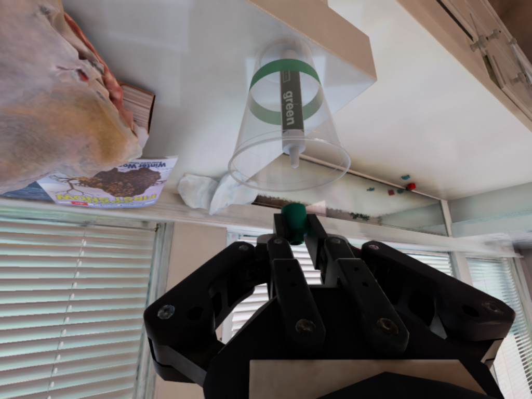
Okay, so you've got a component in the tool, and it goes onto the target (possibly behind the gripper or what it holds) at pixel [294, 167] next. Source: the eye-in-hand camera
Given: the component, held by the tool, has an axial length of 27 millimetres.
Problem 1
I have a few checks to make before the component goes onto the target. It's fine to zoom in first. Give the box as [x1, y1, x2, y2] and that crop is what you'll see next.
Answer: [230, 130, 350, 250]
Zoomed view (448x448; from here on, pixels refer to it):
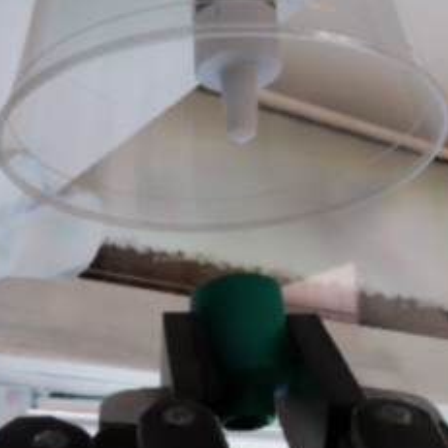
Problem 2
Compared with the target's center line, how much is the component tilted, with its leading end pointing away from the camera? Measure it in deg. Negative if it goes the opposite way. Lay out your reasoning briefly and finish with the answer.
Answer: If it were straight, the component would be seen about 74° from end-on
It's seen about 61° from end-on
Its tail end leans 74 - 61 = 13° nearer to the camera, so its leading end points further from the camera
Final answer: +13
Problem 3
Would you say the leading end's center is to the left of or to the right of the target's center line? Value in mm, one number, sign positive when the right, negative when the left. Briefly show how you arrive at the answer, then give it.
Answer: Leading end at [234, 292], target at [241, 140]
Gap along the axis ≈ 29.7 mm
Pushed straight on, it lands at [227, 156]
Its miss has a component of 14.7 px to the left
Scale that way ≈ 4.91 px/mm
Offset = 14.7 / 4.91 = 3.0 mm
Final answer: -3.0
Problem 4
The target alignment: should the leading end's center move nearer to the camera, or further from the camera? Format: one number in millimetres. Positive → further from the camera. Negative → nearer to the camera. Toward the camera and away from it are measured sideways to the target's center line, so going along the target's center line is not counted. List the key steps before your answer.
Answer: Leading end at [234, 292], target at [241, 140]
Gap along the axis ≈ 29.7 mm
Pushed straight on, it lands at [227, 156]
Its miss has a component of 14.6 px further from the camera
Scale that way ≈ 2.1 px/mm
Offset = 14.6 / 2.1 = 7.0 mm
Final answer: -7.0
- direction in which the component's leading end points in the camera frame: [-0.02, -0.86, 0.52]
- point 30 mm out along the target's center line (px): [249, 283]
